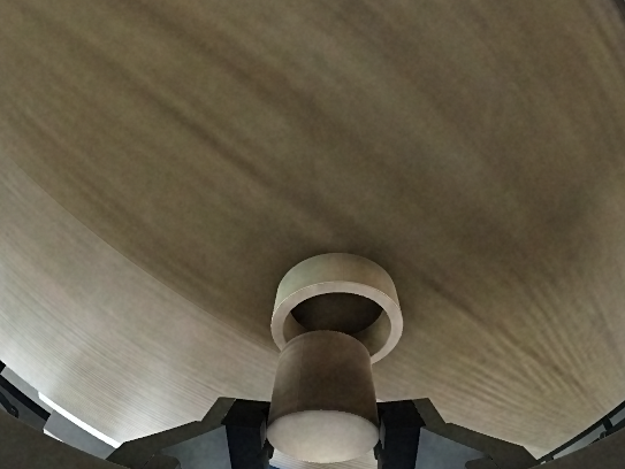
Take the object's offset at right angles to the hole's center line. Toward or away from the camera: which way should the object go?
Toward the camera
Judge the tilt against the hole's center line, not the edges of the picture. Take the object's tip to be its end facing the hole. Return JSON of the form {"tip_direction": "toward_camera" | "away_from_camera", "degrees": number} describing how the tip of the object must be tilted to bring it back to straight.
{"tip_direction": "toward_camera", "degrees": 6}
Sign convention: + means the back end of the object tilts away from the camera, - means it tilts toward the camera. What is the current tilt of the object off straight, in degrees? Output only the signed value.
-6
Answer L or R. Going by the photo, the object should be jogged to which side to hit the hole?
R
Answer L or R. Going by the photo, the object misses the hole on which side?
L
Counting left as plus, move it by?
-4.0 mm
